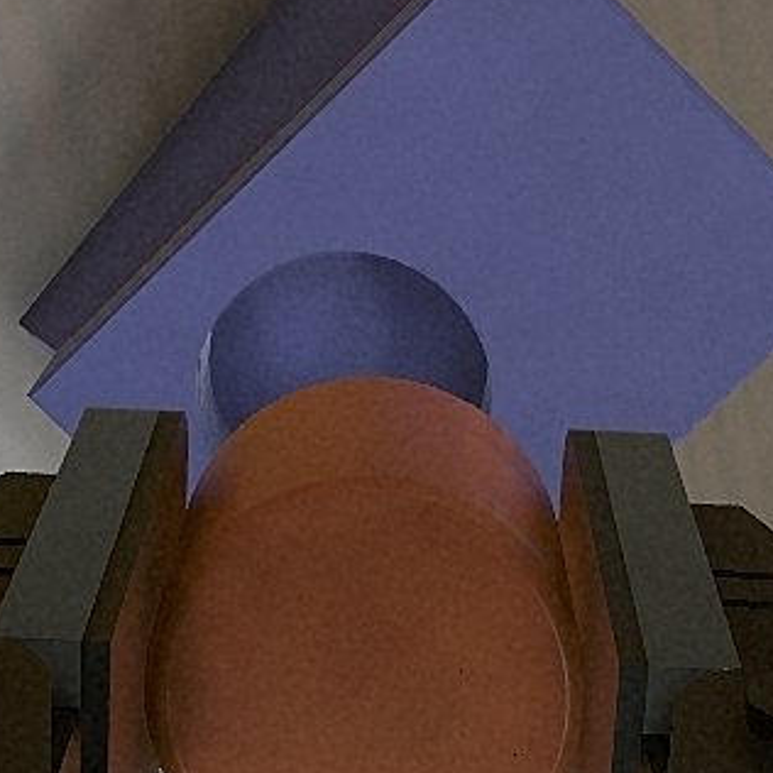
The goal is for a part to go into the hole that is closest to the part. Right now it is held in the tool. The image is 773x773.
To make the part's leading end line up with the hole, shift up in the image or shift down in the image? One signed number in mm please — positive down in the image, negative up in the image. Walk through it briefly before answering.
Leading end at (370, 561), hole at (343, 396)
Gap along the axis ≈ 84.4 mm
Pushed straight in, it lands at (390, 304)
Its miss has a component of 92.4 px up in the image
Scale that way ≈ 8.92 px/mm
Offset = 92.4 / 8.92 = 10.4 mm
=> 10.4
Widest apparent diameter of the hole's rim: 297 px
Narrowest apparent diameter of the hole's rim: 287 px
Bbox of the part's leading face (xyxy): [179, 376, 561, 742]
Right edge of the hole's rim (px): (492, 397)
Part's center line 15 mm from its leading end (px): (367, 640)
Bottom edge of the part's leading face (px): (371, 742)
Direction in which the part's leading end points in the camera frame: [0.00, -0.15, 0.99]
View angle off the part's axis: 20 degrees
